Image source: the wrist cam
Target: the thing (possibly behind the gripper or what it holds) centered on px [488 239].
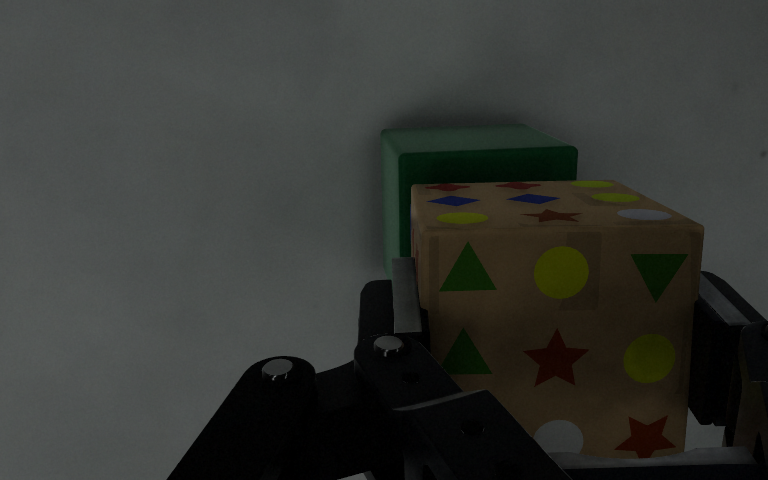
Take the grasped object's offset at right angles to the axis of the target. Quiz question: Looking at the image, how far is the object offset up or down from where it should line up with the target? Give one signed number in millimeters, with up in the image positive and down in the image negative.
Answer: -8 mm
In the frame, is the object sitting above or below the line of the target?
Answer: Below
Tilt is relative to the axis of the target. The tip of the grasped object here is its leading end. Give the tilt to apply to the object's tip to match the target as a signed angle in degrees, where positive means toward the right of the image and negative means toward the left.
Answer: -6°
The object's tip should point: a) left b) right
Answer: a
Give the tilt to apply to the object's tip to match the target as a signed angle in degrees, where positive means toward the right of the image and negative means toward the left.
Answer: -6°
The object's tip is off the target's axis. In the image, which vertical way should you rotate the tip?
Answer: Up
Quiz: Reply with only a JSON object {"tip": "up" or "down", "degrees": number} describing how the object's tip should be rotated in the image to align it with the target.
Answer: {"tip": "up", "degrees": 3}
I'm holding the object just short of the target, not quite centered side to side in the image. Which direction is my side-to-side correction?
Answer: Leftward.
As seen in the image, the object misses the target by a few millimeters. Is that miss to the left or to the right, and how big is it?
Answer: To the right, 4 mm
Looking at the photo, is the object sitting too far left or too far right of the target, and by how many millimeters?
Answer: Too far right, 4 mm
